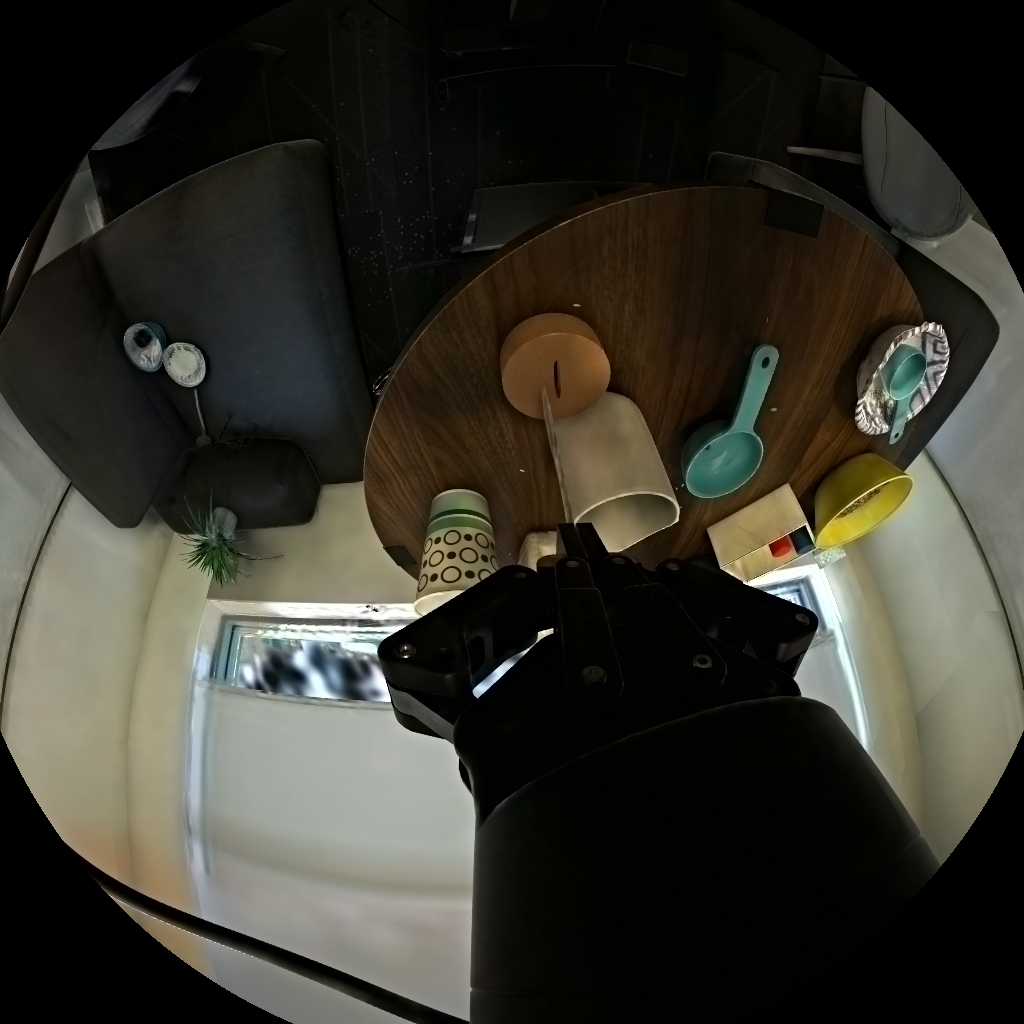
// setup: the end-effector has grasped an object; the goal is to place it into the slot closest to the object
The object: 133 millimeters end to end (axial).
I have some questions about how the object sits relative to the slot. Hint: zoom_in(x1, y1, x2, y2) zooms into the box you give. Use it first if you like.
zoom_in(410, 320, 650, 560)
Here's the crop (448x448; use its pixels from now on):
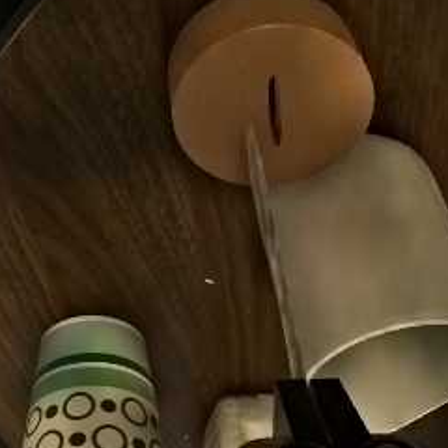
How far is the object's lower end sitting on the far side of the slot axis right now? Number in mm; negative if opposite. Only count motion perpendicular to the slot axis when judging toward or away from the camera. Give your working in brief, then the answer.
Leading end at (252, 161), slot at (275, 112)
Gap along the axis ≈ 8.2 mm
Pushed straight in, it lands at (249, 146)
Its miss has a component of 27.6 px further from the camera
Scale that way ≈ 2.16 px/mm
Offset = 27.6 / 2.16 = 12.8 mm
=> +12.8
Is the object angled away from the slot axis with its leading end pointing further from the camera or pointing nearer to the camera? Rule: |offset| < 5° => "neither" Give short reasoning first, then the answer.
Leading end at (252, 161)
50 mm back along its center line: (271, 245)
If it were straight, that would be at (274, 265)
The difference has a component of 18.3 px nearer to the camera
At about 2.15 px/mm, that's 18.3 / 2.15 = 8.5 mm
Its tail end leans asin(8.5 / 50) = 10° that way, so its leading end points further from the camera
=> further
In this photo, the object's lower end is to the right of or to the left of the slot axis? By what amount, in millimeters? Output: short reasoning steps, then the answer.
Leading end at (252, 161), slot at (275, 112)
Gap along the axis ≈ 8.2 mm
Pushed straight in, it lands at (249, 146)
Its miss has a component of 32.5 px to the left
Scale that way ≈ 2.8 px/mm
Offset = 32.5 / 2.8 = 11.6 mm
=> left, 11.6 mm
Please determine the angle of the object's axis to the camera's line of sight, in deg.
31°
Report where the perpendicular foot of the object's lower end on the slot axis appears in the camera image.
(278, 126)
